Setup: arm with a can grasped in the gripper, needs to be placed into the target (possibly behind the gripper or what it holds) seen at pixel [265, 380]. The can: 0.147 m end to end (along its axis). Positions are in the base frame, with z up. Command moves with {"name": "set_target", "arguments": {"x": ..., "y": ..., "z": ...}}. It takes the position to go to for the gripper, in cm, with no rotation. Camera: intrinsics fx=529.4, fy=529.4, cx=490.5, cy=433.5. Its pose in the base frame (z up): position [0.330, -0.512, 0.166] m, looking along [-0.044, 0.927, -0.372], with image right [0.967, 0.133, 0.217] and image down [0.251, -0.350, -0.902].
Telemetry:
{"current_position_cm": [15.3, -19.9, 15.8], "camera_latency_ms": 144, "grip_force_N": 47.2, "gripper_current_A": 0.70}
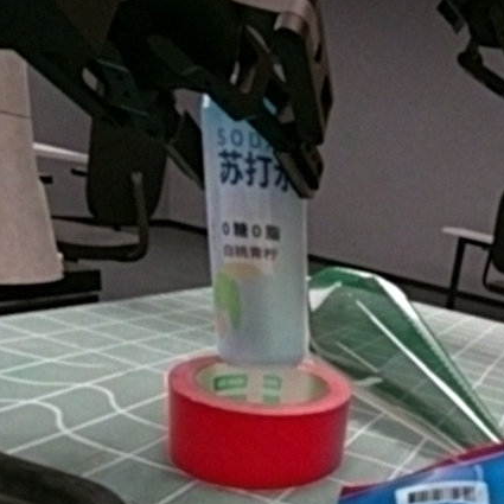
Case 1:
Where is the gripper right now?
[15.3, -19.9, 15.8]
